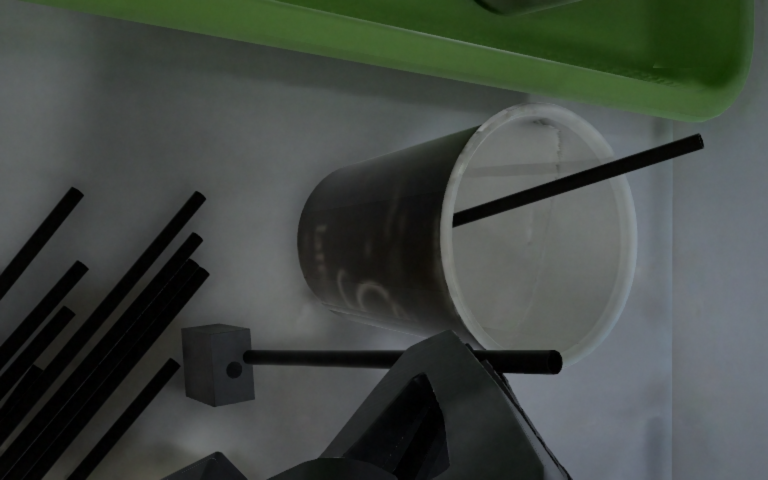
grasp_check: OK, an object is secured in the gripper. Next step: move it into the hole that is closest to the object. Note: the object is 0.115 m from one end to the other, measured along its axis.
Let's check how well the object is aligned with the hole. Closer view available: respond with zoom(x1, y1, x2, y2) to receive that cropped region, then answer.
zoom(210, 300, 310, 400)
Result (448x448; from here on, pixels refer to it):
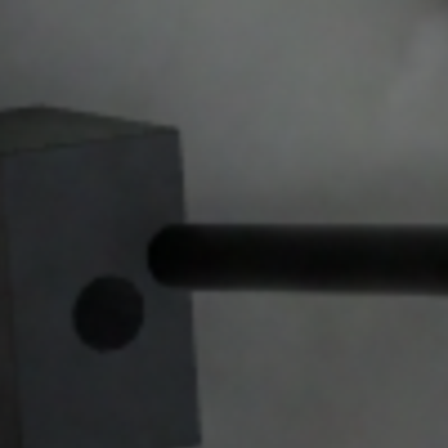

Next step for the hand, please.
Swing the object's tail end 6° down in the image, pivoting on its leading end. Move the object 5 mm down in the image and 3 mm towards the camera. Then guide it straight in.
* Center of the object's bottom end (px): (176, 256)
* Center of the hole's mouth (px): (108, 313)
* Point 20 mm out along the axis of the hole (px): (247, 351)
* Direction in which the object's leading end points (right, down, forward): [-0.59, 0.11, 0.80]
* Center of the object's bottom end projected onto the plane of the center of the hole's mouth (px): (174, 255)
